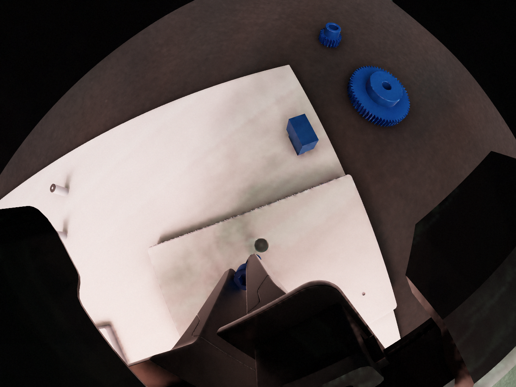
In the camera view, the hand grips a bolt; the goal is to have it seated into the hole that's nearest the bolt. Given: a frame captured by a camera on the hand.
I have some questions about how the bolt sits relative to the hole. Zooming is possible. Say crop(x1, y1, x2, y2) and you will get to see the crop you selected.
crop(200, 230, 300, 330)
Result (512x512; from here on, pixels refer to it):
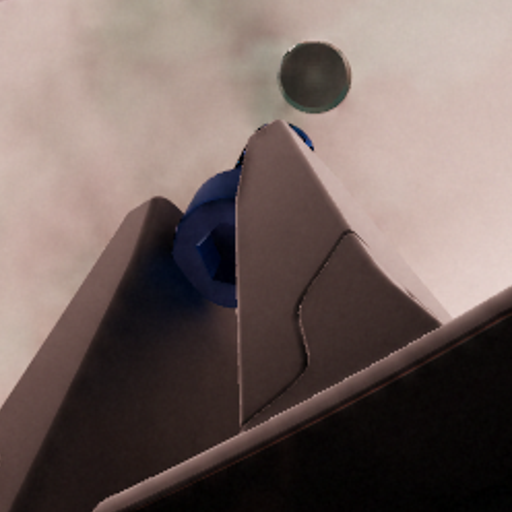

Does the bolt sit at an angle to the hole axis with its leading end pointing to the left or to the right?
Right

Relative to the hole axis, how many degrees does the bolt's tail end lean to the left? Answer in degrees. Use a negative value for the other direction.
8

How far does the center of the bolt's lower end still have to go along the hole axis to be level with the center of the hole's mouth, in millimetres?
Hard to tell from nearly end-on: about 0 to 9 mm. A look from the side would settle it.

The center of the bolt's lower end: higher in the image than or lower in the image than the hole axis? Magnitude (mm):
9 mm lower

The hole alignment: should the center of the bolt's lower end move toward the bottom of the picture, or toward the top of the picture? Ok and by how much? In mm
9 mm up

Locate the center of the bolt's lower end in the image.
(280, 151)

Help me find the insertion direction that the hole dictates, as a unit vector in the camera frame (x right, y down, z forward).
[0.00, 0.19, 0.98]

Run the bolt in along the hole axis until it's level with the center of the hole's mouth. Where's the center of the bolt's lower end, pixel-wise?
(281, 148)

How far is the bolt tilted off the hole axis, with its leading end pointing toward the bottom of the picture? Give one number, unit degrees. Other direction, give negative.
-17

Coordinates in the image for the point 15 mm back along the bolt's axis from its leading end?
(258, 201)

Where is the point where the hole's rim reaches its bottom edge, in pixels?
(314, 113)

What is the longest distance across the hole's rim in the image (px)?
73

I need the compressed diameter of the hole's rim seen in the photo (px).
71

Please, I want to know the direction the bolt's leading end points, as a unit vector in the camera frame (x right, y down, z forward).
[0.15, -0.10, 0.98]

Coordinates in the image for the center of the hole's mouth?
(314, 76)

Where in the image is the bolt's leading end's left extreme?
(247, 149)
